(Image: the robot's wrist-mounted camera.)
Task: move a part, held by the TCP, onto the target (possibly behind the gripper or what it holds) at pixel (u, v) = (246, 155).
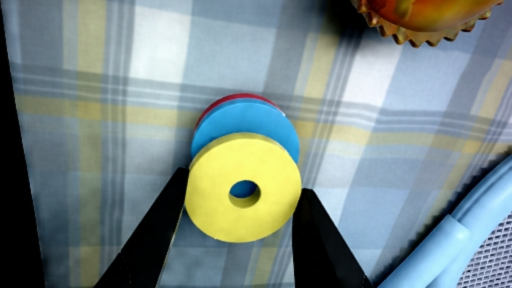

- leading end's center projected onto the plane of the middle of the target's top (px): [241, 177]

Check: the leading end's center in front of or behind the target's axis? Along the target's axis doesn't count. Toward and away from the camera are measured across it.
behind

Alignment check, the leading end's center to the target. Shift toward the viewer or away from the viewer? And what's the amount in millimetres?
toward, 9.3 mm

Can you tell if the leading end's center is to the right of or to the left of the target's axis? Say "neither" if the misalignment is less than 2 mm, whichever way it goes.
left

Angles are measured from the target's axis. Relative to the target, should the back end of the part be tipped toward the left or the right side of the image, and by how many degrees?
Toward the left side, 2 degrees

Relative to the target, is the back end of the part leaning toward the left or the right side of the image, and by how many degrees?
Toward the right side, 2 degrees
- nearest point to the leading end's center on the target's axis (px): [248, 161]
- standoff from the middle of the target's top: 5.4 mm

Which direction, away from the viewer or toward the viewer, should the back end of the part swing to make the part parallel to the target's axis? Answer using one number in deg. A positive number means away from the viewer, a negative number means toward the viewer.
2

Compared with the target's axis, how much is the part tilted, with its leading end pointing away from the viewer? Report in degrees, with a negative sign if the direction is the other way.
2
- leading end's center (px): [242, 184]
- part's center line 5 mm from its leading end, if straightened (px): [243, 191]
